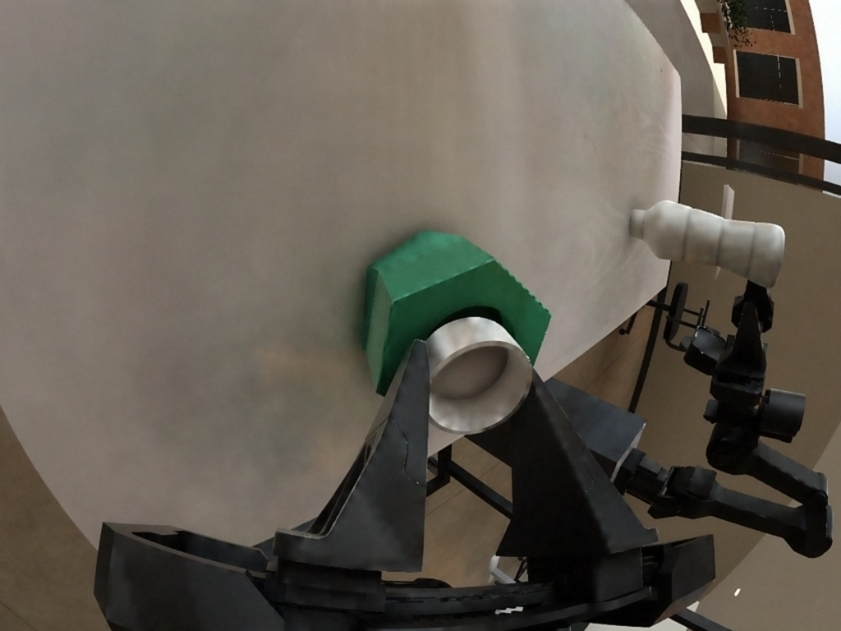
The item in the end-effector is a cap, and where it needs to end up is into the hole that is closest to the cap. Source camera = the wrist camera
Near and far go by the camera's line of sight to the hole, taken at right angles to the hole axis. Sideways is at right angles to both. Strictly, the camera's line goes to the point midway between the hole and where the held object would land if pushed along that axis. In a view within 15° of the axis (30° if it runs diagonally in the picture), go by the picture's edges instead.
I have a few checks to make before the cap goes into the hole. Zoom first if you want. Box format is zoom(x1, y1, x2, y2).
zoom(360, 220, 580, 440)
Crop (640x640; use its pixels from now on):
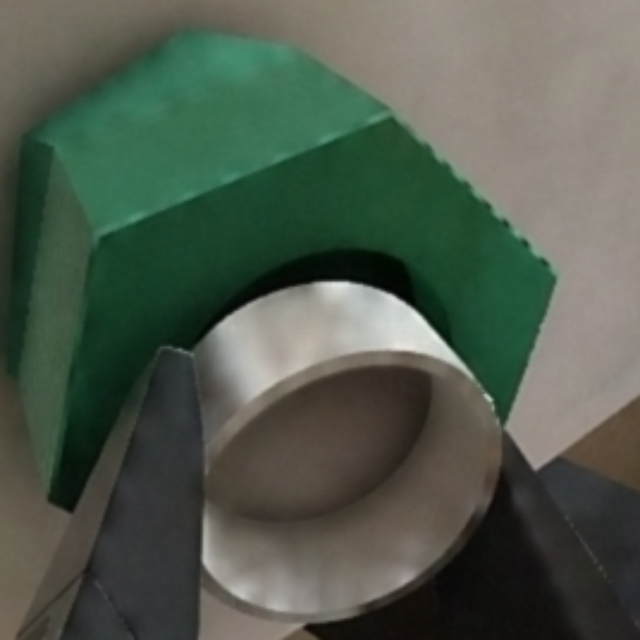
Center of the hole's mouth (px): [316, 389]
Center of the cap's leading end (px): [302, 408]
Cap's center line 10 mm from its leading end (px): [323, 452]
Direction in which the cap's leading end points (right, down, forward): [-0.16, -0.43, 0.89]
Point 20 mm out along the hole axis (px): [377, 475]
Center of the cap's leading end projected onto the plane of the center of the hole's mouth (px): [291, 392]
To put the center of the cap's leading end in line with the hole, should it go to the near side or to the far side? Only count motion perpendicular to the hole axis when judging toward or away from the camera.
Far side
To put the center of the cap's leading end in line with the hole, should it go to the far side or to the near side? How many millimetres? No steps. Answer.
Far side, 2 mm
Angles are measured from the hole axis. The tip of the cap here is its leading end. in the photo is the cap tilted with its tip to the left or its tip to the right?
right
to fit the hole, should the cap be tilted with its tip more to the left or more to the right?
left
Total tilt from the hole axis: 6°
